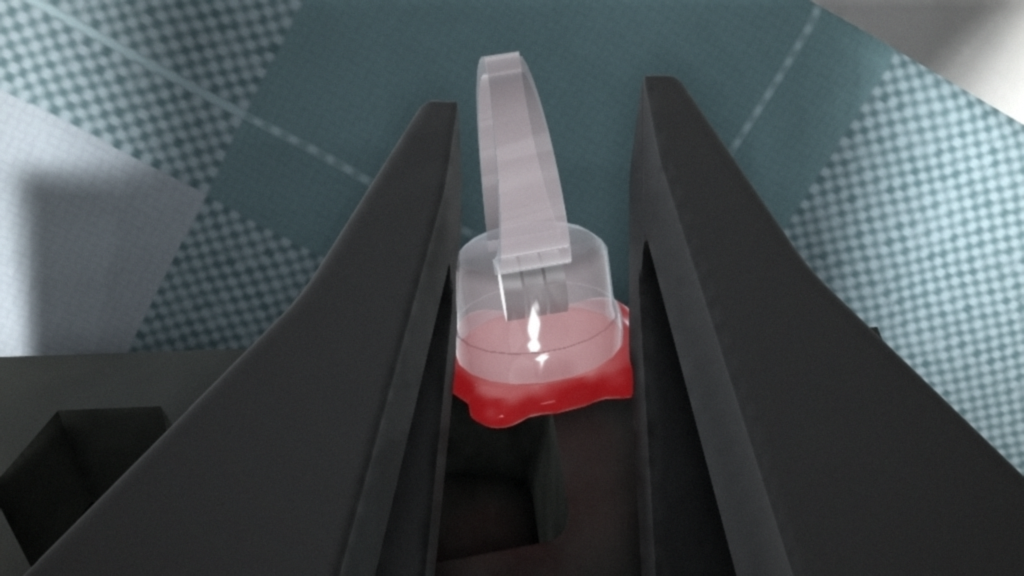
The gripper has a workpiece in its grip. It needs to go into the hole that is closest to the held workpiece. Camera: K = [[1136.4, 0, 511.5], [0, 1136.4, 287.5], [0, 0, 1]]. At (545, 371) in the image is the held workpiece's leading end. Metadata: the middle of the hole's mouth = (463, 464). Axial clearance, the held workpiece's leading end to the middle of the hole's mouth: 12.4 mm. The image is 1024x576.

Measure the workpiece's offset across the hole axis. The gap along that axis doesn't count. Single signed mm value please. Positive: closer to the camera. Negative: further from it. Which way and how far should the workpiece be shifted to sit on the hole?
5
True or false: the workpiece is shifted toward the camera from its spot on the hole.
False
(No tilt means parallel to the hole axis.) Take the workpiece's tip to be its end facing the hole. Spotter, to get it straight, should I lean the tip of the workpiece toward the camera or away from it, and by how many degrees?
Away from the camera, 25°
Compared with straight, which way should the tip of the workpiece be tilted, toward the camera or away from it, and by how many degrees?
Away from the camera, 25°
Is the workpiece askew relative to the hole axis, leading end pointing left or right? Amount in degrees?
15° right
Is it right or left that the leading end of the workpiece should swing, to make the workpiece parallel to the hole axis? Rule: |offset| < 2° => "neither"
Left
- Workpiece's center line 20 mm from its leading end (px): (521, 183)
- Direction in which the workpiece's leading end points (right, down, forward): [0.12, 0.91, 0.40]
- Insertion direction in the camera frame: [-0.10, 0.65, 0.76]
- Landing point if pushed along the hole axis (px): (531, 438)
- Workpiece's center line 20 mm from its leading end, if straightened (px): (572, 236)
